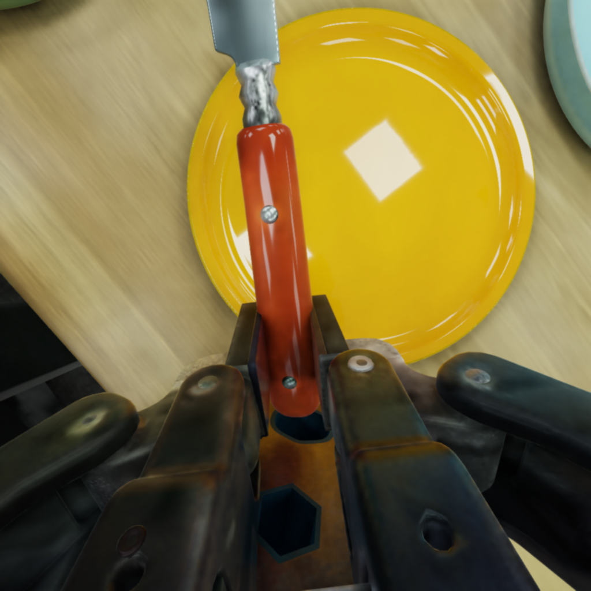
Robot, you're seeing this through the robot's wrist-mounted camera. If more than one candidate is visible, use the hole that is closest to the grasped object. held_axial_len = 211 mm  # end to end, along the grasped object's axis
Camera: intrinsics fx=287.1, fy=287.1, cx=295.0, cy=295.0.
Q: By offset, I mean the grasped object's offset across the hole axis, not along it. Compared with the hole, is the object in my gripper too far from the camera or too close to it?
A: It's too close to the camera.
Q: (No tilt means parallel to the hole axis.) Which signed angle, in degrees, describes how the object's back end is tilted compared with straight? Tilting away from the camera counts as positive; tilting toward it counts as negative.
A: -4°
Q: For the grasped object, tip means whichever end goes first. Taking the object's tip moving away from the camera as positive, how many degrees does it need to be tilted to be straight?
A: -4°
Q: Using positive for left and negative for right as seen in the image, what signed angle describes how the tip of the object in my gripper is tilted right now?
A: -13°
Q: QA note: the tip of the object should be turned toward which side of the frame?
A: Left
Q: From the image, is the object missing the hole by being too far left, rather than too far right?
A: Yes
